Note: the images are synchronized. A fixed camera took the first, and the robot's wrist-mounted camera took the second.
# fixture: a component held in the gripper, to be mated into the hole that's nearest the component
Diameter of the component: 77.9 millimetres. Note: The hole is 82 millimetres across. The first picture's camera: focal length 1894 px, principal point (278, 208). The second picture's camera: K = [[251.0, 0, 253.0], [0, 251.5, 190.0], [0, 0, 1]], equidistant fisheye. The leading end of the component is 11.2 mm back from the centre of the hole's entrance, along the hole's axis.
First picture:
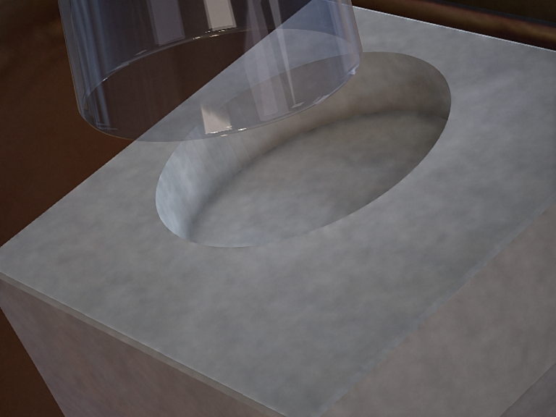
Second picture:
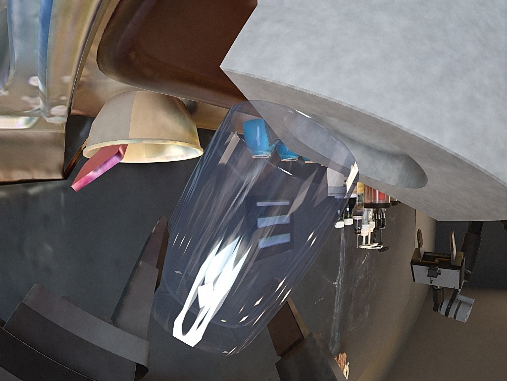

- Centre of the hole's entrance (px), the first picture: (300, 144)
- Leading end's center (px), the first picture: (221, 82)
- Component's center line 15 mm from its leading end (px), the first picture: (210, 30)
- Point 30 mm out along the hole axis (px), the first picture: (257, 50)
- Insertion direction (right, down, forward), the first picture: [0.37, 0.77, 0.52]
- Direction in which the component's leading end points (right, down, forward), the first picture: [0.18, 0.89, 0.42]
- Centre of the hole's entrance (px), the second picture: (354, 154)
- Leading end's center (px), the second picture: (291, 149)
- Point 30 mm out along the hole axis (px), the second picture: (331, 206)
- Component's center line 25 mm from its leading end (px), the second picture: (269, 188)
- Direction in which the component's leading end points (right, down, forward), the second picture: [0.49, -0.85, 0.19]
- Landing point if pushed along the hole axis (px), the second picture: (300, 130)
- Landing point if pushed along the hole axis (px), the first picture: (237, 115)

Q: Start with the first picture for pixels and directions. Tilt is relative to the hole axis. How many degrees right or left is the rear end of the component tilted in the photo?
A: 13° right.

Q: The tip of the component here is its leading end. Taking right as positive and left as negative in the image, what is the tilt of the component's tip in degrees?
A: -13°

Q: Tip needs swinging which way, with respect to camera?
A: Away from the camera.

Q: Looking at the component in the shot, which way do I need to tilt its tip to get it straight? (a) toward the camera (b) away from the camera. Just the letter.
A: b

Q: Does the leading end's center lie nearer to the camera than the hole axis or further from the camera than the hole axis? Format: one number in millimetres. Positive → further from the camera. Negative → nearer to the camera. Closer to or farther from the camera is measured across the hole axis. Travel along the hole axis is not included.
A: 29.5
